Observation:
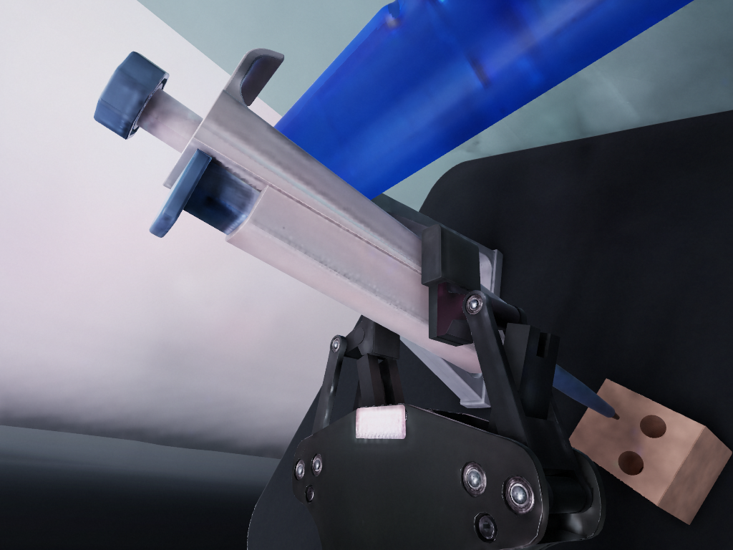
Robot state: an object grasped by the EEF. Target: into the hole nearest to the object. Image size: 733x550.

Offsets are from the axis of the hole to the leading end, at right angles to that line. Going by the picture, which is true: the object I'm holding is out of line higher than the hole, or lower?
lower
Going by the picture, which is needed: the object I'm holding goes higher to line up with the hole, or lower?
higher
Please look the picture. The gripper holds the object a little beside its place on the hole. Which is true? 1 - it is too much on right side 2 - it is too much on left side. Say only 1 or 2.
2
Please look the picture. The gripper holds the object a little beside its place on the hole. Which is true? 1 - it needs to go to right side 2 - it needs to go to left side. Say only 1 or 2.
1
